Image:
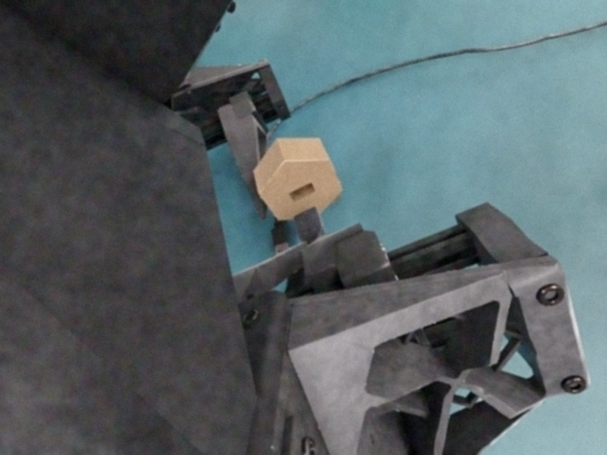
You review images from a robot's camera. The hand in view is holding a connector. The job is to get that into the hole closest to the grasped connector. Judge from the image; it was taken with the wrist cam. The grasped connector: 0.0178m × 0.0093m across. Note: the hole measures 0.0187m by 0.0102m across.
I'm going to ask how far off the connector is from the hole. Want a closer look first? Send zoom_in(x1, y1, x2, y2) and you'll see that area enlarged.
zoom_in(270, 160, 370, 260)
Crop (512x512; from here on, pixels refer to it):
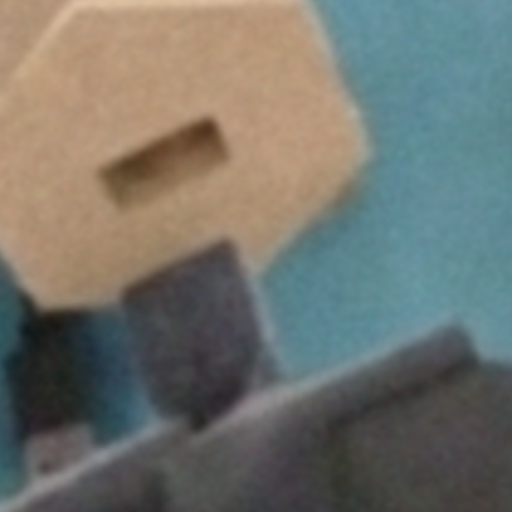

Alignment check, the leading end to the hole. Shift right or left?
right

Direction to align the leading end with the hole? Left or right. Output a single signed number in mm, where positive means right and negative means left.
2.9

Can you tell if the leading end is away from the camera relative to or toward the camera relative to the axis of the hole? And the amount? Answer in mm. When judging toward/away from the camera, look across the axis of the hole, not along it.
away, 1.6 mm

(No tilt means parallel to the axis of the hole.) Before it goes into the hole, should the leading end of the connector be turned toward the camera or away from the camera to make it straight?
toward

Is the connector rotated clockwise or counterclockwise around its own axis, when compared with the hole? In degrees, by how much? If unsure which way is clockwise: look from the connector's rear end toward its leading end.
0°
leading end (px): (185,283)
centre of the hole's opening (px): (165,165)
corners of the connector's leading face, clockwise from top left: (112,287), (230,231), (256,279), (141,333)
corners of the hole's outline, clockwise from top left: (92,170), (211,112), (236,160), (120,215)
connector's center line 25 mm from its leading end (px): (223,404)
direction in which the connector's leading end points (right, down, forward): [-0.18, -0.62, 0.76]
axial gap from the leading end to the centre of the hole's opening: 21.5 mm
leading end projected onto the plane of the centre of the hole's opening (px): (148,179)
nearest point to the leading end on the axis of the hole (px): (202,268)
